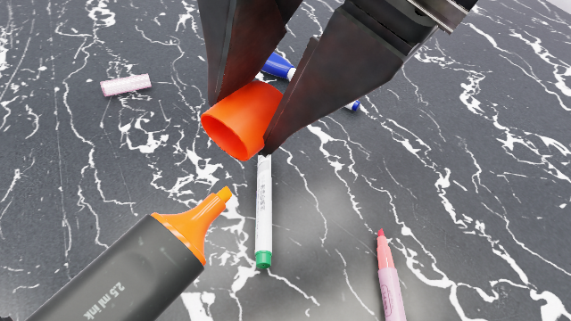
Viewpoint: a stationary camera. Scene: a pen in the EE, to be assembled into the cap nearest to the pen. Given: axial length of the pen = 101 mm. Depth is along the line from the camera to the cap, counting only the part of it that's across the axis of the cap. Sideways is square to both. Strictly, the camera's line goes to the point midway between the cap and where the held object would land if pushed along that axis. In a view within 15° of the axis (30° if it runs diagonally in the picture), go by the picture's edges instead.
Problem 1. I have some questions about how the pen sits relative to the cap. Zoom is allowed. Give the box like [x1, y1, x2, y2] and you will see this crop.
[140, 90, 360, 310]
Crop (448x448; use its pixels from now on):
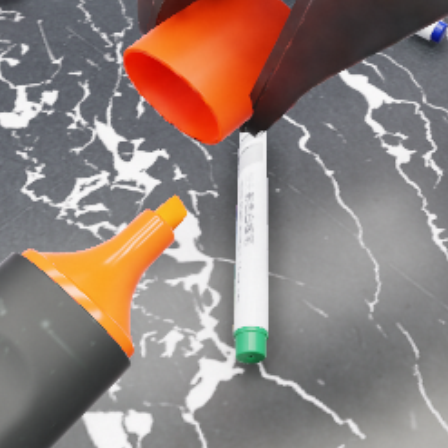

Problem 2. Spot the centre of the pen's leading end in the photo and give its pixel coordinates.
(183, 201)

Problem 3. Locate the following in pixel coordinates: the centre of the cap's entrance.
(171, 97)

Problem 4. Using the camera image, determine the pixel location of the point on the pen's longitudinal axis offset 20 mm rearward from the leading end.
(103, 278)

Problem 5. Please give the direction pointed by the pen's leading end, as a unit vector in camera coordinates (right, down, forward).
[0.61, -0.61, 0.50]

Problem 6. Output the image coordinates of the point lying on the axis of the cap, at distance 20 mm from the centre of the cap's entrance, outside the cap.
(95, 156)

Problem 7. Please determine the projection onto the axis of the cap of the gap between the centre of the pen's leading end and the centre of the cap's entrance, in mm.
14

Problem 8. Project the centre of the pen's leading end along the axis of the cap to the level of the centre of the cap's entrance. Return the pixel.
(232, 157)

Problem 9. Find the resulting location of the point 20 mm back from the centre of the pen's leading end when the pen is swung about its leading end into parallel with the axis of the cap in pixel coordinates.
(103, 274)

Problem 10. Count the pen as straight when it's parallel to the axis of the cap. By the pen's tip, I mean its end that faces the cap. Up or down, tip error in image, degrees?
Up 2°

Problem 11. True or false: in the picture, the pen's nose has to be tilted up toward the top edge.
False

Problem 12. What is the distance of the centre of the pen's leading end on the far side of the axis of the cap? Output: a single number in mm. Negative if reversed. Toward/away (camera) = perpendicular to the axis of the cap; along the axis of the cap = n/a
-3

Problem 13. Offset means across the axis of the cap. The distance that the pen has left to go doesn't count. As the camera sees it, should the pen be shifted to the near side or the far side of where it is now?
the far side

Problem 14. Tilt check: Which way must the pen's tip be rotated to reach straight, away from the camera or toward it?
The tip must be rotated 4° away from the camera.

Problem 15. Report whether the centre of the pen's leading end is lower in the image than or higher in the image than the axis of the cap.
lower

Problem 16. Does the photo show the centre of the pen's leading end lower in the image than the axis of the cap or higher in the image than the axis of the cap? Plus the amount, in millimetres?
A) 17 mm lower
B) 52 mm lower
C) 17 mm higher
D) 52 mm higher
A
